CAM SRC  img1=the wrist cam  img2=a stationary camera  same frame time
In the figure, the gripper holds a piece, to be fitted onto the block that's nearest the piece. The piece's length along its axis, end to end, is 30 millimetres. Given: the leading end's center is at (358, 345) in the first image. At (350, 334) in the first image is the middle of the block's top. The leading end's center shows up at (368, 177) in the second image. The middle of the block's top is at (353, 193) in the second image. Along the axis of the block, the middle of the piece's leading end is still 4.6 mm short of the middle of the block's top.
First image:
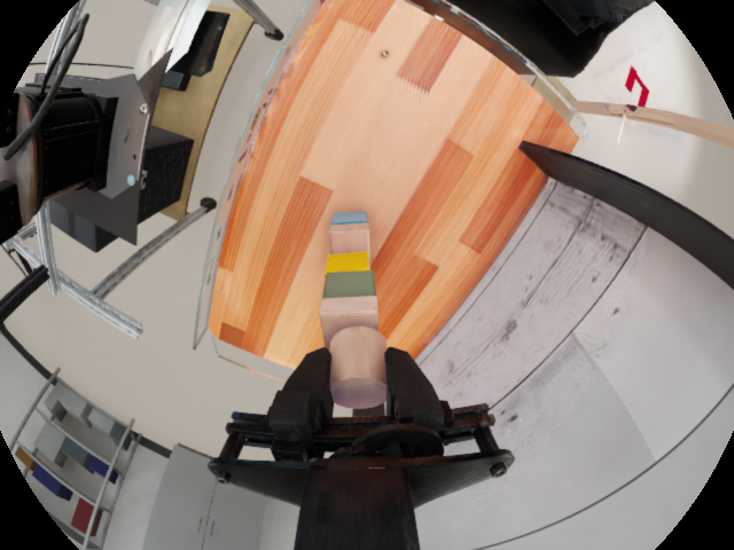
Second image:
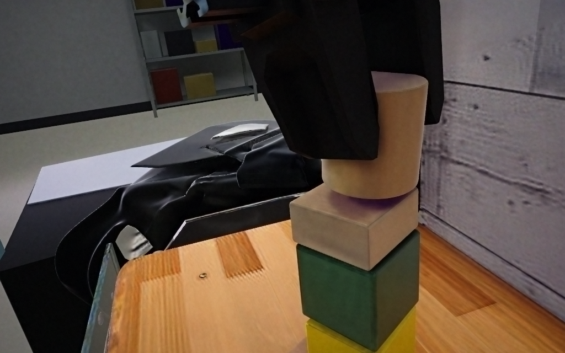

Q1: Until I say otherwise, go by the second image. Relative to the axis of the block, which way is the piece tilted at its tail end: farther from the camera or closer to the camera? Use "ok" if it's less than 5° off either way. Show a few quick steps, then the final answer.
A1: Leading end at (368, 177)
30 mm back along its center line: (373, 80)
If it were straight, that would be at (366, 79)
The difference has a component of 0.7 px closer to the camera
At about 0.56 px/mm, that's 0.7 / 0.56 = 1.2 mm
Its tail end leans asin(1.2 / 30) = 2° that way, so its leading end points farther from the camera
Answer: ok
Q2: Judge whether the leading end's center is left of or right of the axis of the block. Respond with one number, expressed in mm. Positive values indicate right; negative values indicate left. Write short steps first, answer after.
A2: Leading end at (368, 177), block at (353, 193)
Gap along the axis ≈ 4.6 mm
Pushed straight on, it lands at (369, 191)
Its miss has a component of 16.0 px right
Scale that way ≈ 3.25 px/mm
Offset = 16.0 / 3.25 = 4.9 mm
Answer: 4.9
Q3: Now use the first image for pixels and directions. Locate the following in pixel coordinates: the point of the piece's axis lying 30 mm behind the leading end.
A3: (359, 394)
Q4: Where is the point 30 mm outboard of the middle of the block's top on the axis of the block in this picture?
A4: (349, 380)
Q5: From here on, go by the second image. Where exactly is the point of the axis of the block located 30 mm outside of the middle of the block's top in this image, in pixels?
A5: (349, 98)
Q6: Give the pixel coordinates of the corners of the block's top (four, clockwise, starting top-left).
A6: (287, 201), (342, 170), (419, 186), (368, 226)
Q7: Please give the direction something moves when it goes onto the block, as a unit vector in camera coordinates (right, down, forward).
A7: [0.11, 0.92, 0.37]
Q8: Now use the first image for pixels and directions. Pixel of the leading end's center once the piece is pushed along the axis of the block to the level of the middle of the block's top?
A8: (358, 339)
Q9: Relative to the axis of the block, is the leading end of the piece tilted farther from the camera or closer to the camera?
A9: closer
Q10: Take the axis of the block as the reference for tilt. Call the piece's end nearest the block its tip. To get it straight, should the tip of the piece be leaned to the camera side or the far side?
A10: Lean it 4° to the far side.
